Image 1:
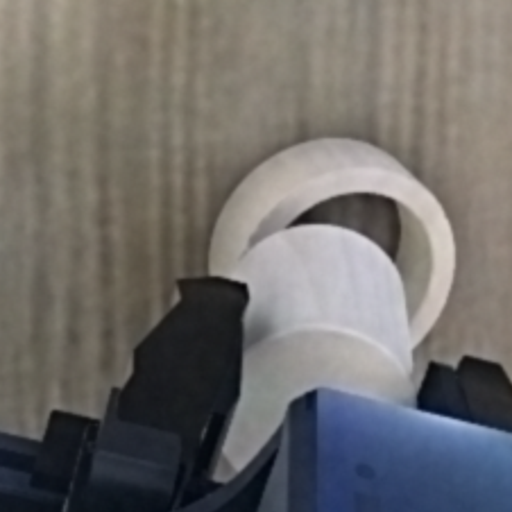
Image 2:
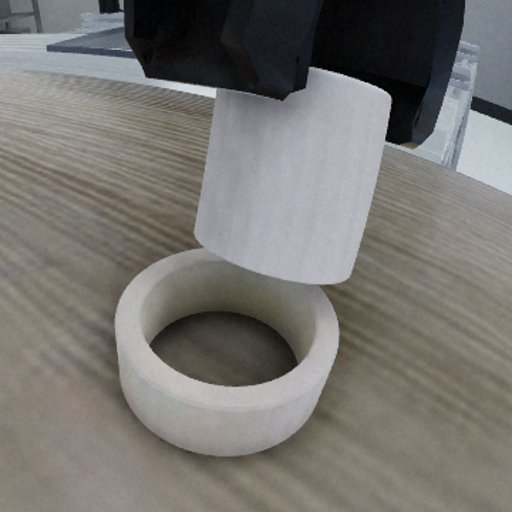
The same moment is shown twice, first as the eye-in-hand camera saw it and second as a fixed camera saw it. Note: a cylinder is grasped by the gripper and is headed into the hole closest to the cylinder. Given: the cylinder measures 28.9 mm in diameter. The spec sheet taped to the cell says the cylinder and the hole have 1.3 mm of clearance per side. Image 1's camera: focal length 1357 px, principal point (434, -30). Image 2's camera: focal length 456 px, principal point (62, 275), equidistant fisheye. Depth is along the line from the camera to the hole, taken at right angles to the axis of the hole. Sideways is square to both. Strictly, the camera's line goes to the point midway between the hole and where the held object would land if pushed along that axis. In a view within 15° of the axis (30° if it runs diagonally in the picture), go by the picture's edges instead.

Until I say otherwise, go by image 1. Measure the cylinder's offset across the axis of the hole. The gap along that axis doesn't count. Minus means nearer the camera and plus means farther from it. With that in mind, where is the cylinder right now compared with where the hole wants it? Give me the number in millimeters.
-7.0 mm
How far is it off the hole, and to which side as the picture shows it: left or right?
6.5 mm to the left
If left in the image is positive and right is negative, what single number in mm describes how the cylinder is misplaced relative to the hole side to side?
+6.5 mm
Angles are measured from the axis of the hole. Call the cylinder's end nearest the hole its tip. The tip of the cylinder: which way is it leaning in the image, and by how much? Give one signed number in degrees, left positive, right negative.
-17°
